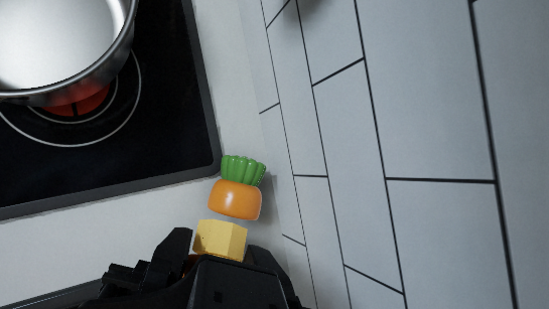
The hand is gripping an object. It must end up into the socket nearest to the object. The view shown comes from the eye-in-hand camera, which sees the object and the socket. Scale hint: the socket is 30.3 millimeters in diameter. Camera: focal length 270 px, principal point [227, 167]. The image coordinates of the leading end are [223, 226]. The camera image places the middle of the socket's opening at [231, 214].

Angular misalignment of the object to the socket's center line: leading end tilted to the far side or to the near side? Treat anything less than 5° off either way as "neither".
Far side
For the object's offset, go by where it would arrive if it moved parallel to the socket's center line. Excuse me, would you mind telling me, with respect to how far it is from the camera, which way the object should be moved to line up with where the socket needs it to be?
Farther from the camera
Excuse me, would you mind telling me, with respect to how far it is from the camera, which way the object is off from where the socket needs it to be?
Too near the camera
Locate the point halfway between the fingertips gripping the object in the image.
[216, 258]
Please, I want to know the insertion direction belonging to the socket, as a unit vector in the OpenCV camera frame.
[0.23, -0.97, 0.06]
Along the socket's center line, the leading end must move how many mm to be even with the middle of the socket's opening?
6.2 mm
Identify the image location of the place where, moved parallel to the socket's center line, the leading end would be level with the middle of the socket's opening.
[225, 216]
